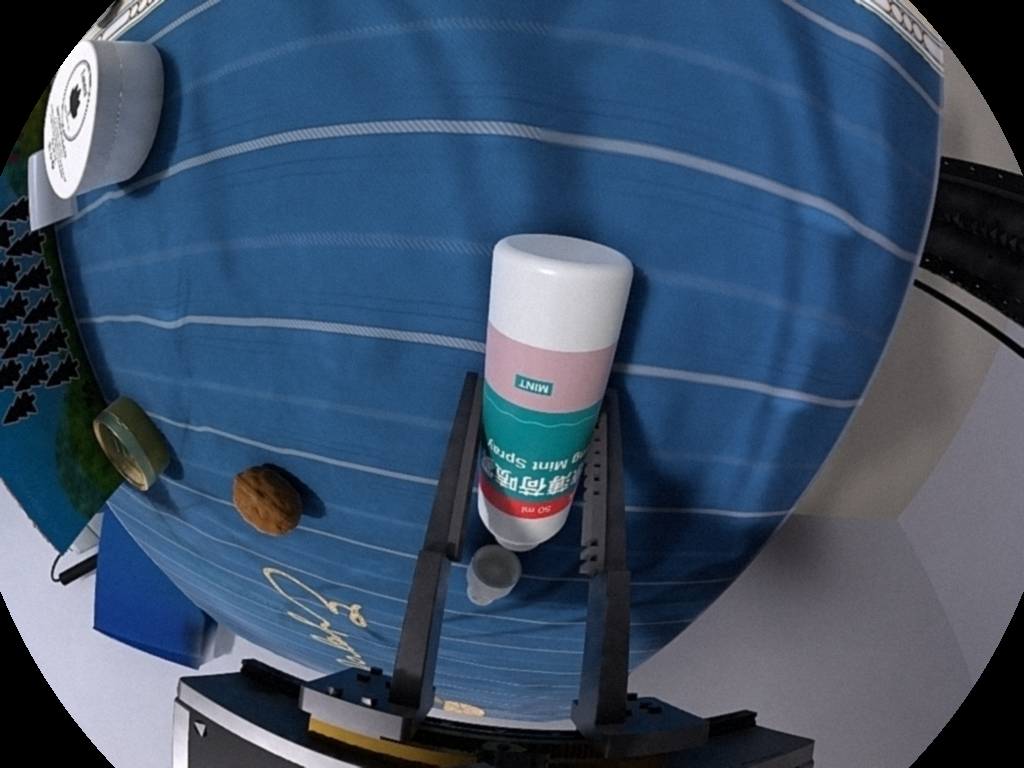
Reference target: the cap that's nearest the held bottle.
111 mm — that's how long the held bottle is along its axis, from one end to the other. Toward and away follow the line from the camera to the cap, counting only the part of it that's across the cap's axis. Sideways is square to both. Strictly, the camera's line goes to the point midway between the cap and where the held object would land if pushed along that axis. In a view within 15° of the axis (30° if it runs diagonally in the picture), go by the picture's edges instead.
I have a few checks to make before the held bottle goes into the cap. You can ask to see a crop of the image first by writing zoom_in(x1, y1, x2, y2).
zoom_in(420, 380, 680, 640)
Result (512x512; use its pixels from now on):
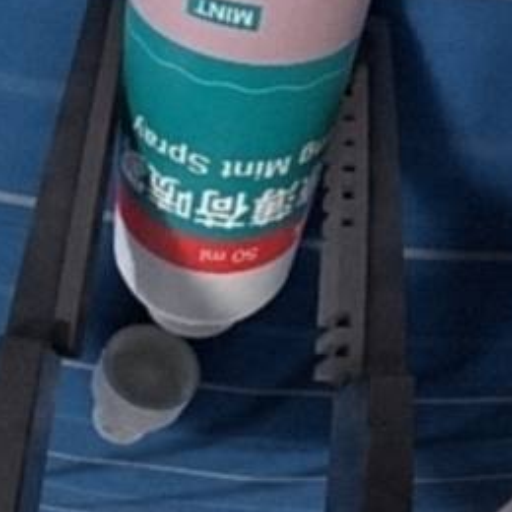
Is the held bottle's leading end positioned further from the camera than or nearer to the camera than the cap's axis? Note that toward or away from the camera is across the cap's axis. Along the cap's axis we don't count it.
Nearer
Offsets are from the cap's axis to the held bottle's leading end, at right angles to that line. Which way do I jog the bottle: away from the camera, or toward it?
away
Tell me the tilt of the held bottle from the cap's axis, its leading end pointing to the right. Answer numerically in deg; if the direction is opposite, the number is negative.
11
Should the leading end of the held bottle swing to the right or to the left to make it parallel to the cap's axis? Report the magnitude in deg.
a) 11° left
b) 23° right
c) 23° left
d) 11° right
a
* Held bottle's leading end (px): (194, 296)
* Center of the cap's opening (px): (151, 366)
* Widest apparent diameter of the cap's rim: 89 px
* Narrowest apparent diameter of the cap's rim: 73 px
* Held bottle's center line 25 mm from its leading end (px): (208, 220)
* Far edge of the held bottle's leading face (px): (212, 261)
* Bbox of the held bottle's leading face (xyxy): [144, 257, 243, 337]
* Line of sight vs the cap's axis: 32°
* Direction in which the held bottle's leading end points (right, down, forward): [-0.09, 0.83, 0.55]
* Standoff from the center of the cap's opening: 35.2 mm
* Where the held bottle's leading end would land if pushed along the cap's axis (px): (149, 371)
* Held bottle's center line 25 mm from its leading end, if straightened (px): (235, 223)
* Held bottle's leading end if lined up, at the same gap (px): (196, 290)
